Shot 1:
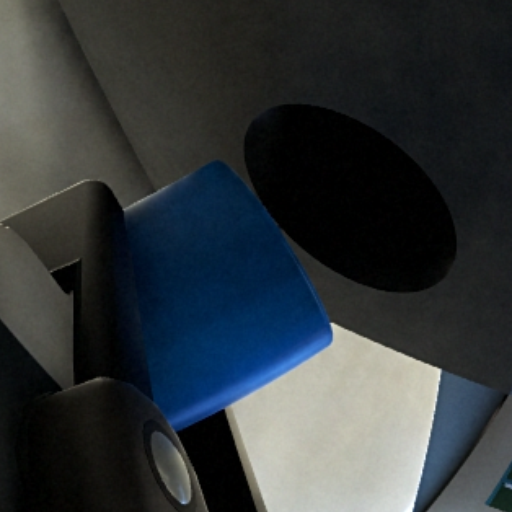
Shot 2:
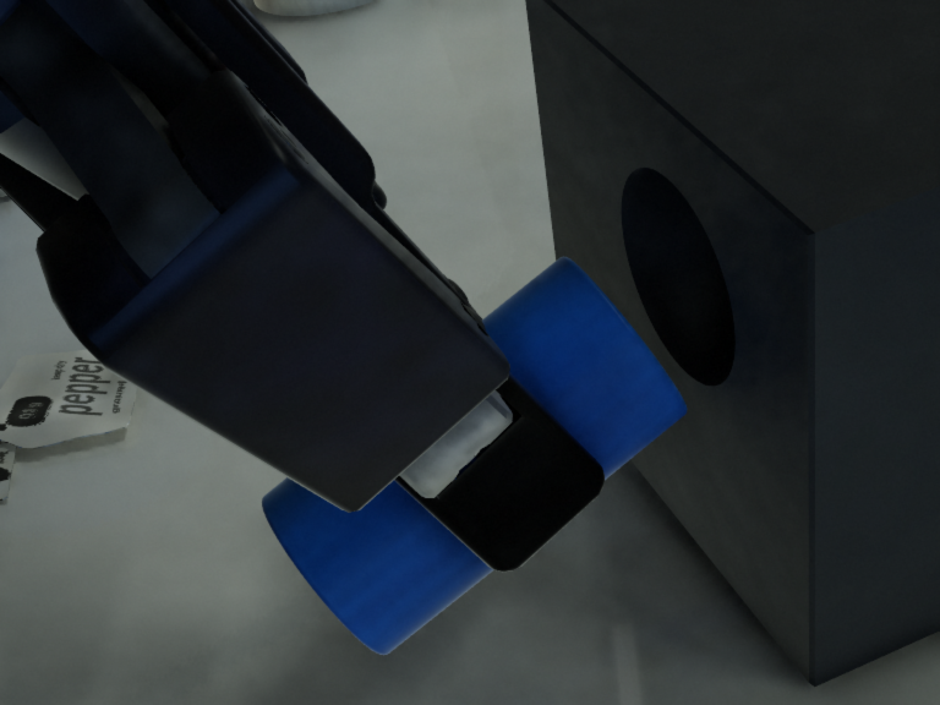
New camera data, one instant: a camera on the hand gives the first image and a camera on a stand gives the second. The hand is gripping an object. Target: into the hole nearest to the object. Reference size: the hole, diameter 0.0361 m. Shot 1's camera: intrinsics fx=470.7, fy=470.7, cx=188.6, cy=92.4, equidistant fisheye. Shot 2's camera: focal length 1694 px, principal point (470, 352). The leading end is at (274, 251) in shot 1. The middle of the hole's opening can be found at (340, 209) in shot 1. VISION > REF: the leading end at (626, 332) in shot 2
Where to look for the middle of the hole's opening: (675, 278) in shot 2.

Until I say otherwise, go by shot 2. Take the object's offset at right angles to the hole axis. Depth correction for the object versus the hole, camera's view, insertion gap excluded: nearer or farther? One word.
nearer
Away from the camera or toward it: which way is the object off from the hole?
away
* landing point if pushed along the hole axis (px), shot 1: (312, 207)
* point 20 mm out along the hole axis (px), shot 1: (252, 313)
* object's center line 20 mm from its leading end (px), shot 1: (151, 320)
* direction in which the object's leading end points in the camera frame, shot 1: [0.87, -0.47, 0.14]
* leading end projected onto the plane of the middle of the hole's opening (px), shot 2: (682, 311)
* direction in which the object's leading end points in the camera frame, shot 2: [0.78, -0.63, 0.00]
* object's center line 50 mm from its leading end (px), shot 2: (374, 534)
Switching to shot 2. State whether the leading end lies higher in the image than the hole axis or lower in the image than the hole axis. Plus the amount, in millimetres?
lower, 5.2 mm
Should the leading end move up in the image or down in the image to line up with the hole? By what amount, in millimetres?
up, 5.2 mm
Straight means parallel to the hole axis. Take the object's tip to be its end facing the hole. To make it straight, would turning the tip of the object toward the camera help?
No
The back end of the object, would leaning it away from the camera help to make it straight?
No
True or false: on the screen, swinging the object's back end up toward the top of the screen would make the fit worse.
False
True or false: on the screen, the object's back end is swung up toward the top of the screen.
False
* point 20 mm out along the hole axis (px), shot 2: (559, 321)
